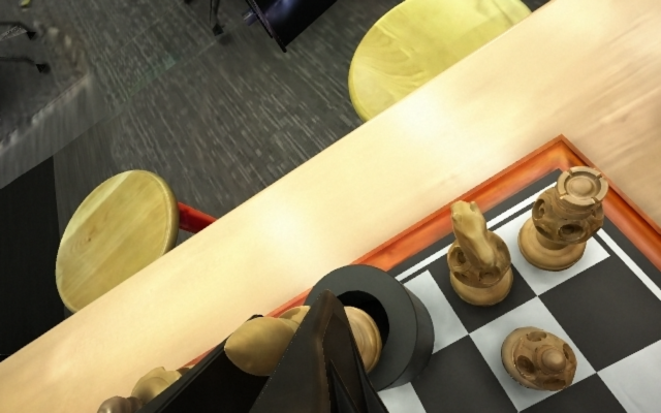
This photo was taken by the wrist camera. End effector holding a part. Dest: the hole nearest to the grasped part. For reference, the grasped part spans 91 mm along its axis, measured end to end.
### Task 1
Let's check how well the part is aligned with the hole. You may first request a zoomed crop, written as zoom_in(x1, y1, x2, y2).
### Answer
zoom_in(170, 153, 430, 413)
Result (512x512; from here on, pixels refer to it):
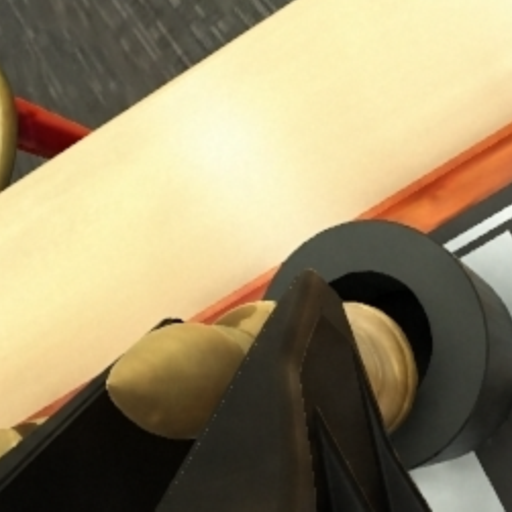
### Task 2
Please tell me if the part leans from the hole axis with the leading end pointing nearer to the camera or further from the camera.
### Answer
Further
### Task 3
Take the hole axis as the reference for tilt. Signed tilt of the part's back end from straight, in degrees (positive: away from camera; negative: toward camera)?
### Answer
-2°
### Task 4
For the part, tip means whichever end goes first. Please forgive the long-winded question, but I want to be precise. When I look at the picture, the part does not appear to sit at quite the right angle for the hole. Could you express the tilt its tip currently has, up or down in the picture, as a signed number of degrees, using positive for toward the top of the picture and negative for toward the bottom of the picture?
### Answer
+4°
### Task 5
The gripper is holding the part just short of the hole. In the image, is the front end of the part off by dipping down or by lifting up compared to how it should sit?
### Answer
up
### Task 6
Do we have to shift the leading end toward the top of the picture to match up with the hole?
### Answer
Yes
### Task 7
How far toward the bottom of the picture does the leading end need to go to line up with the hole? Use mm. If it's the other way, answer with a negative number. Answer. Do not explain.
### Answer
-7.2
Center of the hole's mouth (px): (363, 340)
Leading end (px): (351, 372)
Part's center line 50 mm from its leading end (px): (254, 381)
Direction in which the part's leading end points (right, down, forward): [0.35, 0.29, 0.89]
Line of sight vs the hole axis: 19°
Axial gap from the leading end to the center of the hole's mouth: 2.6 mm
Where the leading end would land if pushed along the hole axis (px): (354, 373)
